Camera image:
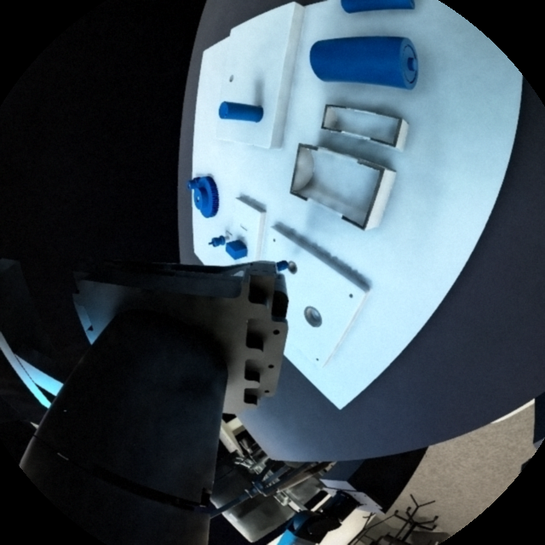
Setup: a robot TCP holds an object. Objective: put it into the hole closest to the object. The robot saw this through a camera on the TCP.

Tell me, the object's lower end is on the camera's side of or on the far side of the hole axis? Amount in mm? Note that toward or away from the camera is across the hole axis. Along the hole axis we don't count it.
5.3 mm to the camera's side
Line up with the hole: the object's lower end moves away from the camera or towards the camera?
Away
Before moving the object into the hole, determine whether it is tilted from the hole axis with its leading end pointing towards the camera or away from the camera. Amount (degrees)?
Can't tell exactly from this view: probably between 1° towards and 35° away. A closer look or another angle would help.
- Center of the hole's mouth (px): (292, 267)
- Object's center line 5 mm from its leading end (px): (281, 265)
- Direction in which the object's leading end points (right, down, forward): [0.67, -0.25, 0.69]
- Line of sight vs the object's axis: 42°
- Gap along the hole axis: 10.9 mm
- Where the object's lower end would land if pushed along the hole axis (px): (293, 261)
